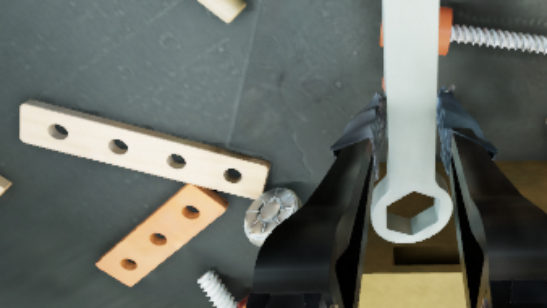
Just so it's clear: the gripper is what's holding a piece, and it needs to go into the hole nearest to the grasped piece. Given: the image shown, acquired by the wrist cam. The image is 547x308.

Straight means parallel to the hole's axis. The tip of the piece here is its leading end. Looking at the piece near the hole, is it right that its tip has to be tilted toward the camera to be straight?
Yes
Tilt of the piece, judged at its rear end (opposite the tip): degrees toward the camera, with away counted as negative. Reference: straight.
3°
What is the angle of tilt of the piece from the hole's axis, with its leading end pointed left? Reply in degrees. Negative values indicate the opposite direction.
0
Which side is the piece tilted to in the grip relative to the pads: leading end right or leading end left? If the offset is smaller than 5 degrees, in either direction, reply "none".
none
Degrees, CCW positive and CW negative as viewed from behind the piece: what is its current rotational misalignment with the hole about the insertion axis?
10°
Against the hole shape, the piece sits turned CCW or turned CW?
CCW
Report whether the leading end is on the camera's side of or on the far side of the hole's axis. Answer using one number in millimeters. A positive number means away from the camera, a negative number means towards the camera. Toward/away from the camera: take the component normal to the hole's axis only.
-5
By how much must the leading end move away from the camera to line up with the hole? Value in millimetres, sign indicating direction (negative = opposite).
+5
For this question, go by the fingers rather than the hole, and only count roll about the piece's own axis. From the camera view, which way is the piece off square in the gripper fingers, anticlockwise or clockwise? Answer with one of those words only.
anticlockwise
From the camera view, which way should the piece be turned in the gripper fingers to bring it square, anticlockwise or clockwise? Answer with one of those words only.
clockwise
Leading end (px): (411, 233)
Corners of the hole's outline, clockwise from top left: (393, 247), (466, 246), (468, 264), (392, 265)
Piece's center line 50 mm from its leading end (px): (410, 152)
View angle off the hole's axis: 39 degrees
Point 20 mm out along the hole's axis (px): (430, 225)
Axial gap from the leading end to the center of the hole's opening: 21 mm
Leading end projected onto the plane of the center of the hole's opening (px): (412, 265)
